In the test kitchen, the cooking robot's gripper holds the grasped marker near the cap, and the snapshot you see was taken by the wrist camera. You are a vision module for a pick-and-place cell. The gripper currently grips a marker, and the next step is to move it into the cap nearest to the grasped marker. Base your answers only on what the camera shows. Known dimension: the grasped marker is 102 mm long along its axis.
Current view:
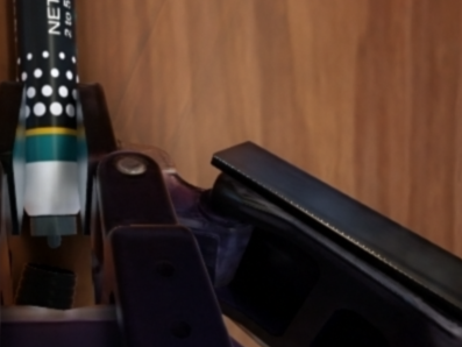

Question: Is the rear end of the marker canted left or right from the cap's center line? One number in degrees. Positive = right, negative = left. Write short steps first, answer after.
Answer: Leading end at (54, 248)
50 mm back along its center line: (46, 65)
If it were straight, that would be at (90, 68)
The difference has a component of 43.9 px left
At about 3.69 px/mm, that's 43.9 / 3.69 = 11.9 mm
Its rear end leans asin(11.9 / 50) = 14° that way, so its leading end points right
Answer: -14

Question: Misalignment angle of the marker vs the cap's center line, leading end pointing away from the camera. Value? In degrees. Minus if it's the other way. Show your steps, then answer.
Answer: If it were straight, the marker would be seen about 86° from end-on
It's seen about 87° from end-on
Its rear end leans 87 - 86 = 1° away from the camera, so its leading end points toward the camera
Answer: -1

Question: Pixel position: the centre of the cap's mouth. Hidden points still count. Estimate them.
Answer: (51, 268)

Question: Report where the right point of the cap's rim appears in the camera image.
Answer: (75, 273)

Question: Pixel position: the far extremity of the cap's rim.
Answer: (51, 266)

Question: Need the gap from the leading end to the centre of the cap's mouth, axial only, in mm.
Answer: 6.0 mm

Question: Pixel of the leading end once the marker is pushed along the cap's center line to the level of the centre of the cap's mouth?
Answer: (50, 268)

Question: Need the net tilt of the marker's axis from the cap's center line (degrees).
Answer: 14°

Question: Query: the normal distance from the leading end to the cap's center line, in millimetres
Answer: 0.3 mm
